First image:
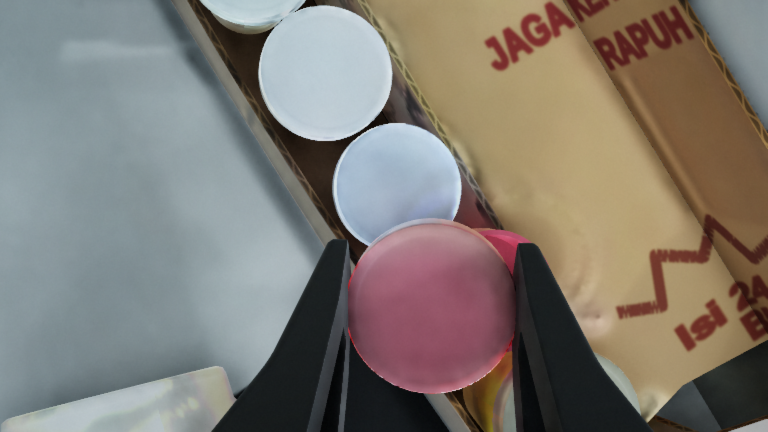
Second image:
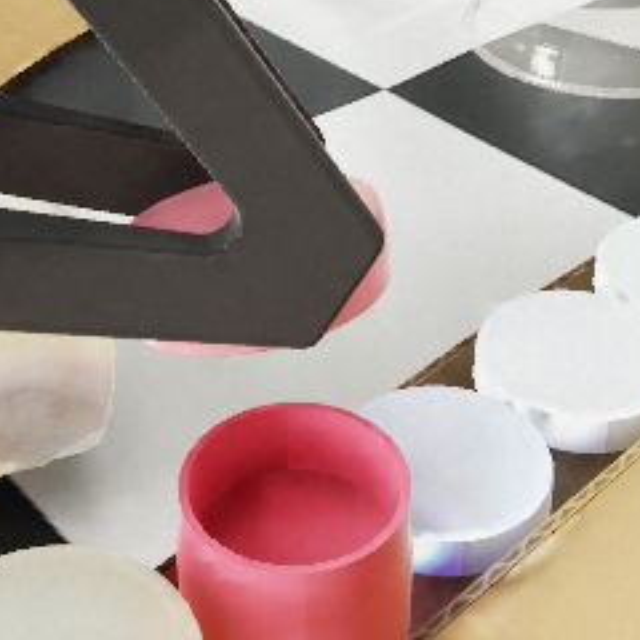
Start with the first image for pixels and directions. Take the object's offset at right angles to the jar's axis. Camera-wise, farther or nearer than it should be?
Nearer

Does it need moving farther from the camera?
Yes.

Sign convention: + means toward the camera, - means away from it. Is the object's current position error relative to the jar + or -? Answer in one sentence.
The error is +.

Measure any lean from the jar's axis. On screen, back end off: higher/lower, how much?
Lower, 10°

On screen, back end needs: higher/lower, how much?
Higher, 10°

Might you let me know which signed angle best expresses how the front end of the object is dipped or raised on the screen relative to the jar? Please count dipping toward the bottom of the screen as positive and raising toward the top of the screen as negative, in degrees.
-10°

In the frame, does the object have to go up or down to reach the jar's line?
It has to go up in the frame.

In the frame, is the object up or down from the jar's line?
It's down from the line in the frame.

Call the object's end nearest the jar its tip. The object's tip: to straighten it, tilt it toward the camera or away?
Toward, by 12°.

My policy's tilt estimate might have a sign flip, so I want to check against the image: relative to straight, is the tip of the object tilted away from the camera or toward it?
The tip is tilted away from the camera.
